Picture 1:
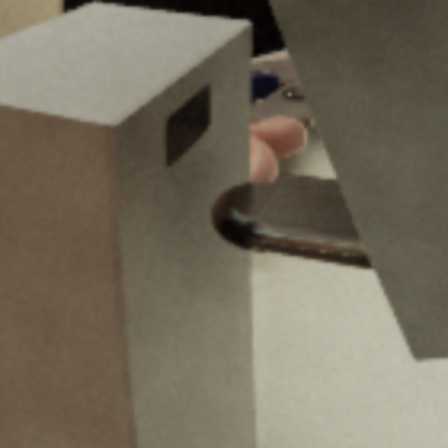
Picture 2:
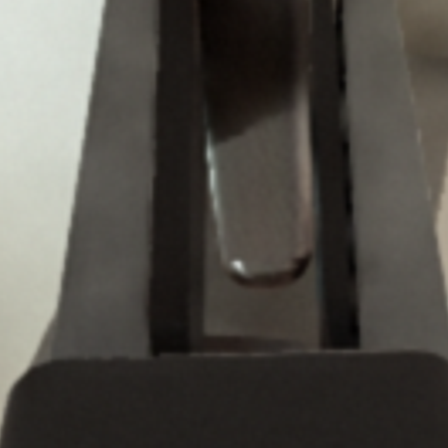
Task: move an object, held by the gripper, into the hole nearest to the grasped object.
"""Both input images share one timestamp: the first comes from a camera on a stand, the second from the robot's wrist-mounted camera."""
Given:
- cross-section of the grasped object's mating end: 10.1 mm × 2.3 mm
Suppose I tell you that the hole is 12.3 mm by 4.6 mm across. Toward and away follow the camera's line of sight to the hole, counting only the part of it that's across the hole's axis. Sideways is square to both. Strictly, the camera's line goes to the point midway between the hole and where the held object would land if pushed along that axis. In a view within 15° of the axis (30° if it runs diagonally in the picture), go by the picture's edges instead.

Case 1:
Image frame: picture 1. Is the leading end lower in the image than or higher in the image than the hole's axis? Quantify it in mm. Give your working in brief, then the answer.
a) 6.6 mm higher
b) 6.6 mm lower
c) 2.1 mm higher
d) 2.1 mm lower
Leading end at (213, 203), hole at (189, 124)
Gap along the axis ≈ 2.5 mm
Pushed straight in, it lands at (185, 199)
Its miss has a component of 74.8 px down in the image
Scale that way ≈ 11.29 px/mm
Offset = 74.8 / 11.29 = 6.6 mm
So: b

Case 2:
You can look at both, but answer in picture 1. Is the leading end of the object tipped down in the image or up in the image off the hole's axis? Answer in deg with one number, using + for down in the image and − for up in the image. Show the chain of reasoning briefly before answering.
Leading end at (213, 203)
10 mm back along its center line: (328, 220)
If it were straight, that would be at (328, 218)
The difference has a component of 2.5 px down in the image
At about 11.47 px/mm, that's 2.5 / 11.47 = 0.2 mm
Its tail end leans asin(0.2 / 10) = 1° that way, so its leading end points up in the image
So: -1

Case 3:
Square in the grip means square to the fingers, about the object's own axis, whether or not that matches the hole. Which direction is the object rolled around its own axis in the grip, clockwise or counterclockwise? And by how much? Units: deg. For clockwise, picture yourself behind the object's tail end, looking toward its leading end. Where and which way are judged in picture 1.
1 degree counterclockwise

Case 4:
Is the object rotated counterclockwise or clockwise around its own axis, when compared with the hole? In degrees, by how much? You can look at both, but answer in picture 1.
12 degrees counterclockwise
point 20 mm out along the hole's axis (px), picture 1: (422, 148)
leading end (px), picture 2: (268, 291)
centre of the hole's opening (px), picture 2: (244, 351)
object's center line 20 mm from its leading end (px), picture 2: (255, 122)
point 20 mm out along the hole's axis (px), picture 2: (228, 184)
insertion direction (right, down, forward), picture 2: [0.06, 0.84, 0.54]
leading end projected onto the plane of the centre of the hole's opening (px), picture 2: (270, 311)
